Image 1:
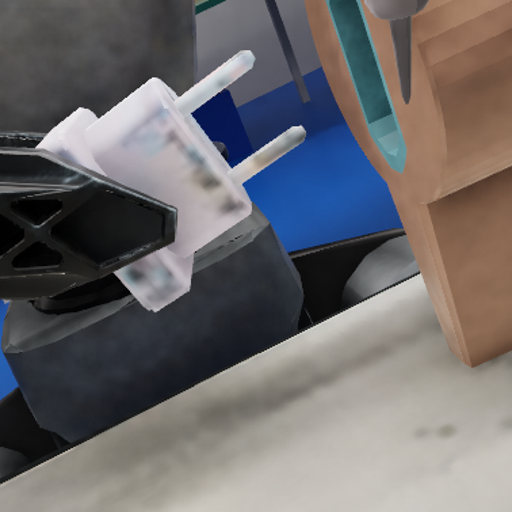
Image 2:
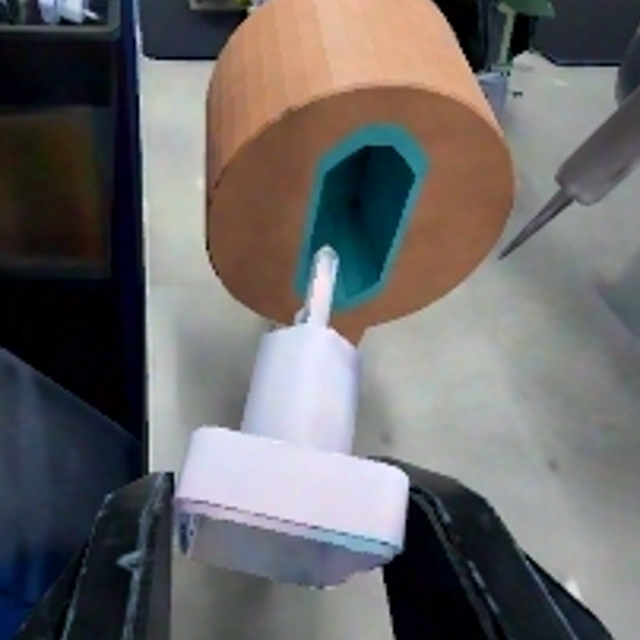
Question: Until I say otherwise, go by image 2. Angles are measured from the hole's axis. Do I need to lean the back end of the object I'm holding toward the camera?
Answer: Yes.

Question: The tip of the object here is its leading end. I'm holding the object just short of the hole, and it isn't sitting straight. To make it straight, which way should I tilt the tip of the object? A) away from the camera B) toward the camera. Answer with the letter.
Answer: A

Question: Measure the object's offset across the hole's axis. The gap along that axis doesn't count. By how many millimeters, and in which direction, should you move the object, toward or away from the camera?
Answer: 3.9 mm away from the camera

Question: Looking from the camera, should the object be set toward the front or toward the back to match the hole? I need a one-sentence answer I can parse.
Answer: It should be set toward the back.

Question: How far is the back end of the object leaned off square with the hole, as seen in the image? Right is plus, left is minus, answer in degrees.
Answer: -16°

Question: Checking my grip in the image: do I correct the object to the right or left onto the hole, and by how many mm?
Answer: Right, 8.2 mm
